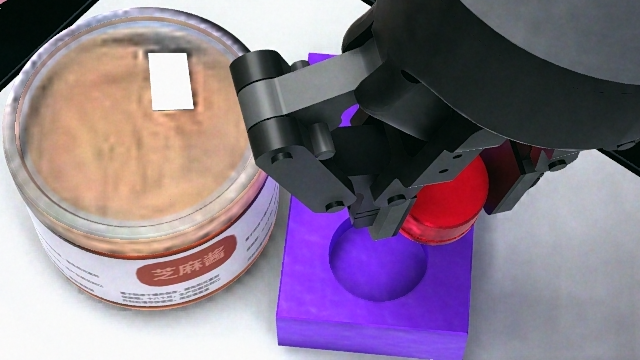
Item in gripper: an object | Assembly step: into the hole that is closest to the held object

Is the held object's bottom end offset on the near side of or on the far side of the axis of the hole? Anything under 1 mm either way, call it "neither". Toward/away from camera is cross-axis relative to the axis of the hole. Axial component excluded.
Far side
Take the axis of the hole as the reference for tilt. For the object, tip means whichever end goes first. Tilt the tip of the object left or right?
Right
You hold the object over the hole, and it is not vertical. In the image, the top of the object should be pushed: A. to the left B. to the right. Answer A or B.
A
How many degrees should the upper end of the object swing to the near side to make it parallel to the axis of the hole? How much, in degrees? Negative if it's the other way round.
-7
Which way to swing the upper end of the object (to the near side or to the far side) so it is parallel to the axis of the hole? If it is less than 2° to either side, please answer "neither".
Far side
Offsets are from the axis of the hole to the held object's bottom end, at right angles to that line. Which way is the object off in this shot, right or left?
It's off to the right.
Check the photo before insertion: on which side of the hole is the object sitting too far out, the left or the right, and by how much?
The right, 14.2 mm
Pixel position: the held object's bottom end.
x=431, y=196
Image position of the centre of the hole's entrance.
x=378, y=254
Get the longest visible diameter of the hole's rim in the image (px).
100
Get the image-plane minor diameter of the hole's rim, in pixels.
93
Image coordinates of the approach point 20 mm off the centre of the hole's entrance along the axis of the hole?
x=380, y=226
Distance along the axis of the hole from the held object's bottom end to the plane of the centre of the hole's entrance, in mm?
37.1 mm
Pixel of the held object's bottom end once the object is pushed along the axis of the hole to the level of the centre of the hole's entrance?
x=423, y=250
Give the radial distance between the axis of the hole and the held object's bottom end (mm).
14.6
